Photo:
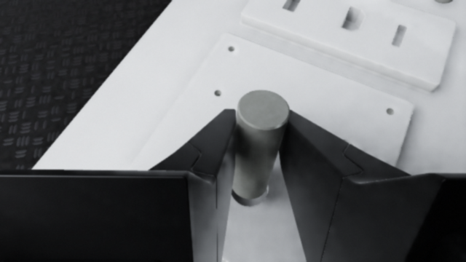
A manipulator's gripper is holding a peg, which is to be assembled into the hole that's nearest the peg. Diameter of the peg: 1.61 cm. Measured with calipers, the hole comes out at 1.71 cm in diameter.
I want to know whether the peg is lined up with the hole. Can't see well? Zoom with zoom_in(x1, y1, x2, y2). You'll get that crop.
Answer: zoom_in(160, 90, 330, 260)
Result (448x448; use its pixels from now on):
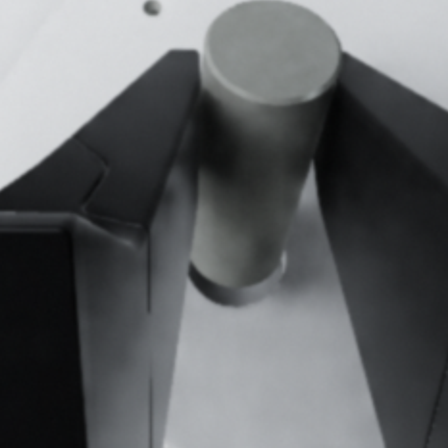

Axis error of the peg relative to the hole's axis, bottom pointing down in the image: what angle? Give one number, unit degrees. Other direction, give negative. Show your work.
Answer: Bottom at [234, 243]
30 mm back along its center line: [254, 141]
If it were straight, that would be at [237, 181]
The difference has a component of 41.7 px up in the image
At about 7.02 px/mm, that's 41.7 / 7.02 = 5.9 mm
Its top leans asin(5.9 / 30) = 11° that way, so its bottom points down in the image
Final answer: 11

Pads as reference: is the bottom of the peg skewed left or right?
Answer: left

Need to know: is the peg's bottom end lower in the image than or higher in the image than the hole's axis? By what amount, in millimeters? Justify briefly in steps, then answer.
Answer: Bottom at [234, 243], hole at [235, 255]
Gap along the axis ≈ 6.2 mm
Pushed straight in, it lands at [234, 252]
Its miss has a component of 3.1 px up in the image
Scale that way ≈ 5.71 px/mm
Offset = 3.1 / 5.71 = 0.5 mm
Final answer: higher, 0.5 mm

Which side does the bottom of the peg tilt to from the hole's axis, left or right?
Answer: left

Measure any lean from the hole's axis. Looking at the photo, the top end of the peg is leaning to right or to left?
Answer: right
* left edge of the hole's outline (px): [185, 256]
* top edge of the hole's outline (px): [234, 207]
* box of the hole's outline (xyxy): [185, 207, 285, 306]
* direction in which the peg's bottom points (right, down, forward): [-0.05, 0.60, 0.80]
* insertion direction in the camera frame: [0.04, 0.42, 0.90]
